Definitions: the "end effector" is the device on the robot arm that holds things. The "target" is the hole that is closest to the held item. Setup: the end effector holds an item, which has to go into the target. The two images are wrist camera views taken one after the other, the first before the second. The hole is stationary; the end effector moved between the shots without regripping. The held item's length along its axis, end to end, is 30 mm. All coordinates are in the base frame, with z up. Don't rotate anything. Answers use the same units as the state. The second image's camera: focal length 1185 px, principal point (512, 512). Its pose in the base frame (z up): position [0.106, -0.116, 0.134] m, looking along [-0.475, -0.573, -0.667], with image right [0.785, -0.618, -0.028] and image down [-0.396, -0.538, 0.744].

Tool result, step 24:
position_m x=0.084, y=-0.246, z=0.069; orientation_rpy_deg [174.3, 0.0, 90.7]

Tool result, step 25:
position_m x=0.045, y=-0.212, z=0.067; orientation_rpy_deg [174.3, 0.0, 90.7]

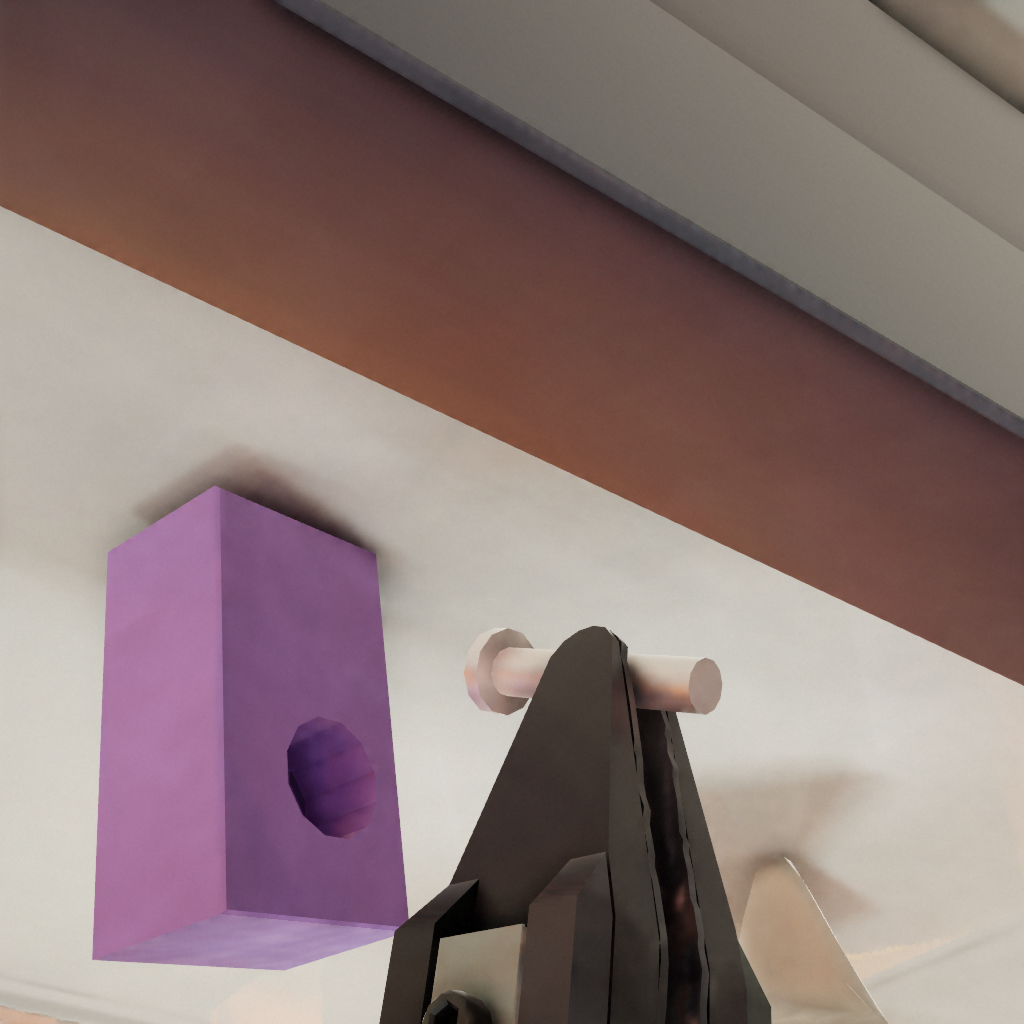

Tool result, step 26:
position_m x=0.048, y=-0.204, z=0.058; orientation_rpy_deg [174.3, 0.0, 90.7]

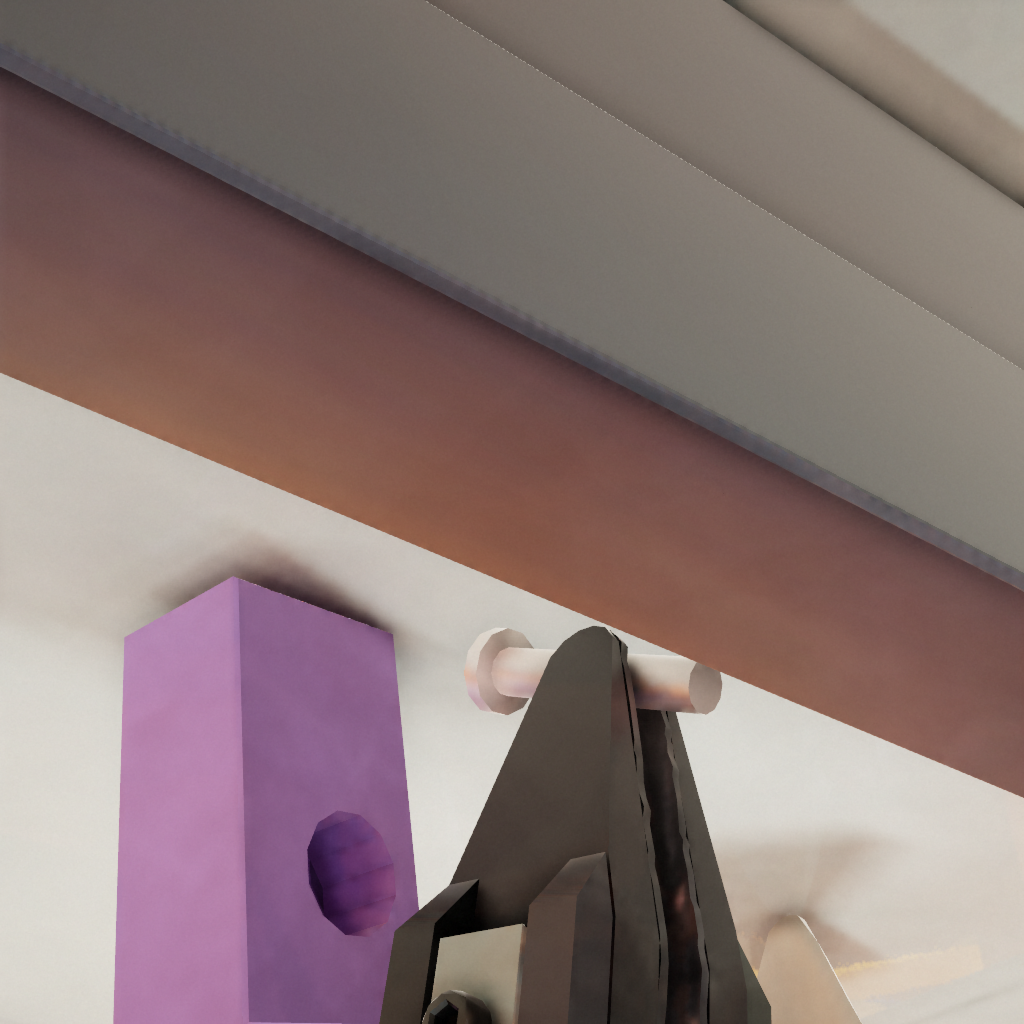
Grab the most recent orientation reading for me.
[174.3, 0.0, 90.7]
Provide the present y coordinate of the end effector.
-0.204
